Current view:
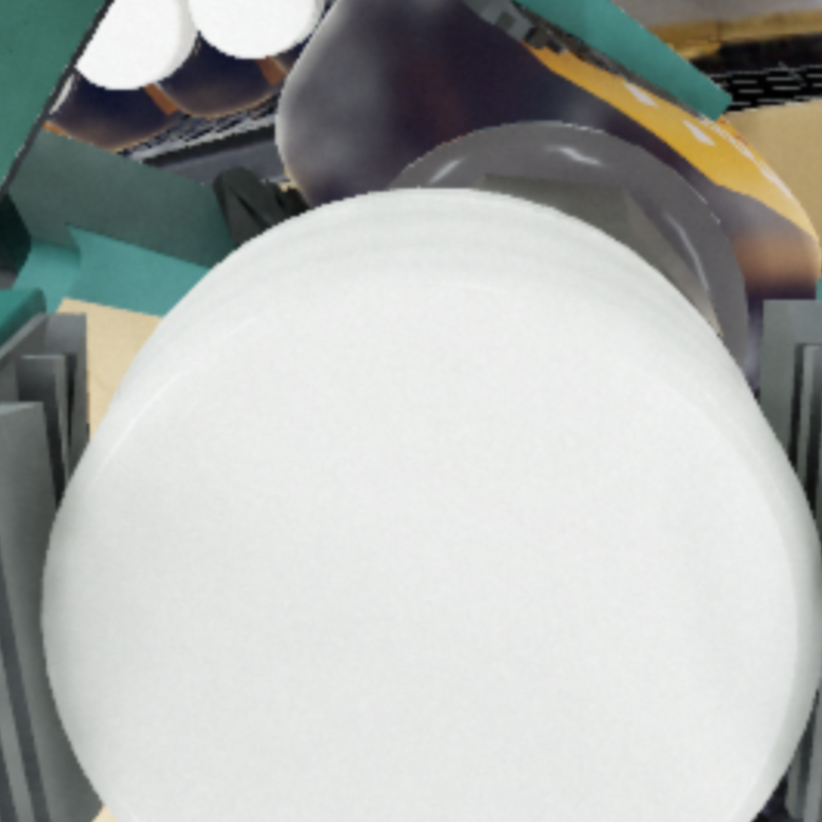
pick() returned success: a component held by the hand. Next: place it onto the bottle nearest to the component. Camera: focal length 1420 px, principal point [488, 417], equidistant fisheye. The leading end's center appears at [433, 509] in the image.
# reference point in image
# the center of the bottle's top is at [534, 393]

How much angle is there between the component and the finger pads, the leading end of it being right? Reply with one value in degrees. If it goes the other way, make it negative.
-1
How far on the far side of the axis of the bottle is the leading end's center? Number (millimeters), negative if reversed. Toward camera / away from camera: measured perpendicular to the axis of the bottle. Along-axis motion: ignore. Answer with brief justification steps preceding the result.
Leading end at [433, 509], bottle at [534, 393]
Gap along the axis ≈ 34.8 mm
Pushed straight on, it lands at [481, 335]
Its miss has a component of 47.3 px closer to the camera
Scale that way ≈ 11.88 px/mm
Offset = 47.3 / 11.88 = 4.0 mm
=> -4.0
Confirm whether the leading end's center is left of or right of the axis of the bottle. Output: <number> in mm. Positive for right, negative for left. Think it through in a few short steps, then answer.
Leading end at [433, 509], bottle at [534, 393]
Gap along the axis ≈ 34.8 mm
Pushed straight on, it lands at [481, 335]
Its miss has a component of 63.8 px left
Scale that way ≈ 12.5 px/mm
Offset = 63.8 / 12.5 = 5.1 mm
=> -5.1
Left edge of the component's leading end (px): [113, 457]
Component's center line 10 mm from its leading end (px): [434, 586]
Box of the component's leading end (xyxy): [112, 186, 753, 781]
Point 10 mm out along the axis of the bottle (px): [529, 437]
